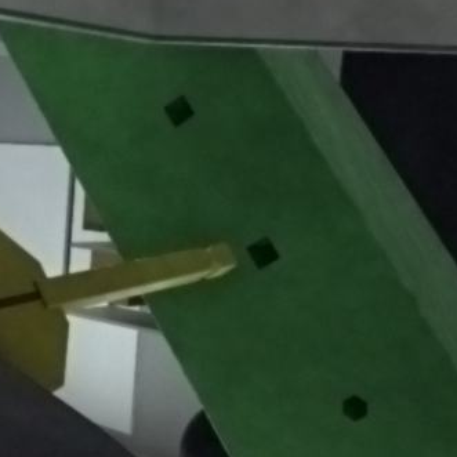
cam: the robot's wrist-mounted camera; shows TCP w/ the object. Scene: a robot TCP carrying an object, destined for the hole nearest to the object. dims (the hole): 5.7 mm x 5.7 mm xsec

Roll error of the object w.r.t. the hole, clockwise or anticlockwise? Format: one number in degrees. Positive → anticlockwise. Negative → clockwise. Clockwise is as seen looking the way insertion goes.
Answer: 0

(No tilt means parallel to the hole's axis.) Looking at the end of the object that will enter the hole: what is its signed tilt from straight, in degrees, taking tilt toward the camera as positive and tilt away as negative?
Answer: 13°

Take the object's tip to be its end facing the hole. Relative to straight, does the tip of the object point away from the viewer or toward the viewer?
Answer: toward

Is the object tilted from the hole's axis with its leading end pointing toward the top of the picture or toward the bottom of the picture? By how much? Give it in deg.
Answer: 1 degree up

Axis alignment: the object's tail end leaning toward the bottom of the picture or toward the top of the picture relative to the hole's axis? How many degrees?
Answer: 1 degree down
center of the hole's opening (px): (262, 252)
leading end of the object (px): (223, 259)
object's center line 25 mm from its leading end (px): (144, 276)
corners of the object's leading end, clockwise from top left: (209, 254), (226, 242), (238, 264), (220, 275)
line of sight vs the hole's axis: 20 degrees
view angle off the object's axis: 35 degrees
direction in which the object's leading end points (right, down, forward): [0.74, -0.12, 0.67]
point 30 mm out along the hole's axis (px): (209, 262)
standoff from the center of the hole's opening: 22.3 mm
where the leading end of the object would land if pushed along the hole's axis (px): (262, 252)
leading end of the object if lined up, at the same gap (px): (224, 259)
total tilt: 13 degrees
